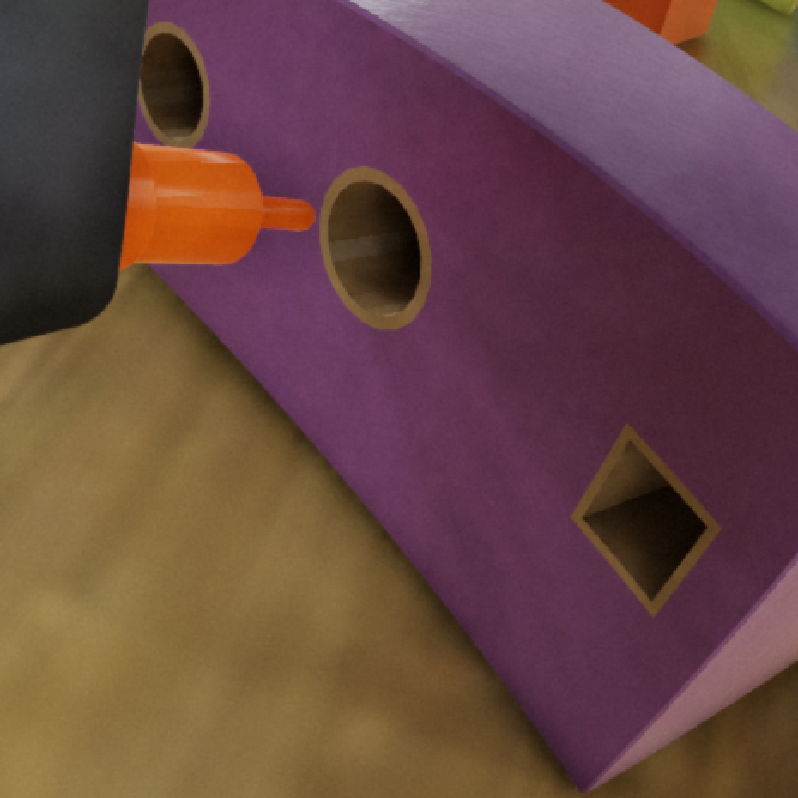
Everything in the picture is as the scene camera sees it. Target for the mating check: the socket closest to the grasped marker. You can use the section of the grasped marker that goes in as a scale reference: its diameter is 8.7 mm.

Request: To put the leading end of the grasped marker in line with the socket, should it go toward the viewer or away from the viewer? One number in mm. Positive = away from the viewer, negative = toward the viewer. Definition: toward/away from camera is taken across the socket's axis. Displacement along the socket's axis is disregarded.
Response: -2.8
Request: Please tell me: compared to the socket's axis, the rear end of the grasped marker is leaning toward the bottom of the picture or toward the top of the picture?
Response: Up
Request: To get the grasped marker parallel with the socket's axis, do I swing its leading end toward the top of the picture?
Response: Yes
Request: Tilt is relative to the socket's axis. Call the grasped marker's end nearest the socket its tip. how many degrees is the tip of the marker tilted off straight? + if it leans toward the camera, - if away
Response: -11°
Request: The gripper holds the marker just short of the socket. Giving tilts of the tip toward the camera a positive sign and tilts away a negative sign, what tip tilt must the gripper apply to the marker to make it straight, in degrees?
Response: +11°
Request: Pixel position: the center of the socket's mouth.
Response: (372, 248)
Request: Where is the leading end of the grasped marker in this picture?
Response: (310, 216)
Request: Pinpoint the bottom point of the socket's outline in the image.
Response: (385, 317)
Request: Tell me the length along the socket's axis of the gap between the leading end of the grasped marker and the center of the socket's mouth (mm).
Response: 3.4
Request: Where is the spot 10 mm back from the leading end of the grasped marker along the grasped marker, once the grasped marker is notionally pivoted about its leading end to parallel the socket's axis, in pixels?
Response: (206, 232)
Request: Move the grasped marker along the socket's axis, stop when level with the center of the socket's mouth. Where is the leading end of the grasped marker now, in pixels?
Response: (342, 211)
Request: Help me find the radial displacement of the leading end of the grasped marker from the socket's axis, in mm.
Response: 4.4
